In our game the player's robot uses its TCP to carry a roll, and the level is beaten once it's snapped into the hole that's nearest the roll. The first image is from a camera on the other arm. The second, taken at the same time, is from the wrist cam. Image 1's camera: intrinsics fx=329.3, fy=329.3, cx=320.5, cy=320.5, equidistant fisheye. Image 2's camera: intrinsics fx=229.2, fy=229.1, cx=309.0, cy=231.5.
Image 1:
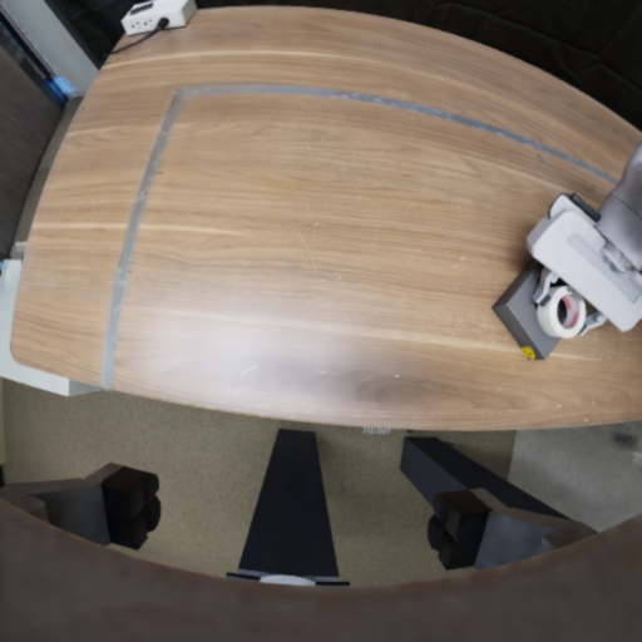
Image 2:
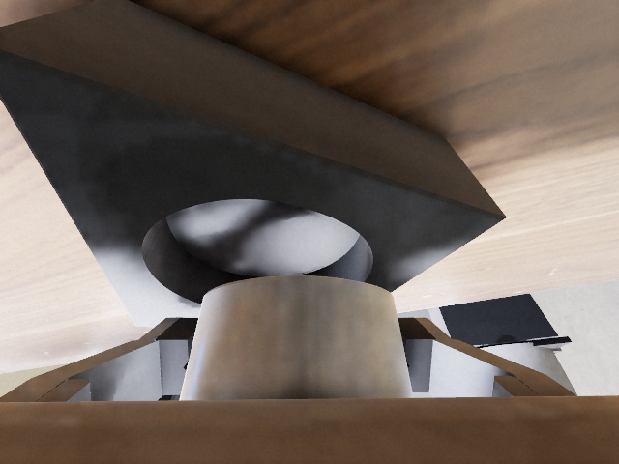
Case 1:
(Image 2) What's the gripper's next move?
Swing the roll's tail end 7 degrees toward the camera, pivoting on its leading end. Shift the roll 12 mm left and 15 mm toward the camera. Then slide it straight in.
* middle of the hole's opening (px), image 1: (551, 298)
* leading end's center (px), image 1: (555, 312)
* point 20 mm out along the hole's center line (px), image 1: (561, 296)
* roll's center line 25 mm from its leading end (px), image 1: (567, 312)
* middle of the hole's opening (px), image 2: (265, 277)
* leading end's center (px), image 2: (299, 306)
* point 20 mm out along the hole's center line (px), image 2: (259, 342)
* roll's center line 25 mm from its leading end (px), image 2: (298, 387)
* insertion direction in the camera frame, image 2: [-0.04, -0.78, 0.62]
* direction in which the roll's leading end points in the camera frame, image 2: [-0.02, -0.85, 0.52]
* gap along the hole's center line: 4 mm
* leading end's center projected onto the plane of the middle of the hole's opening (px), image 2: (299, 295)
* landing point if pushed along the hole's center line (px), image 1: (553, 312)
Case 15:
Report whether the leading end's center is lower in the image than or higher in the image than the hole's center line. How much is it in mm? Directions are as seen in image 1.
lower, 19 mm
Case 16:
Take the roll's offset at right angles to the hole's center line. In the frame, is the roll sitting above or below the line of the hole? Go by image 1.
Below
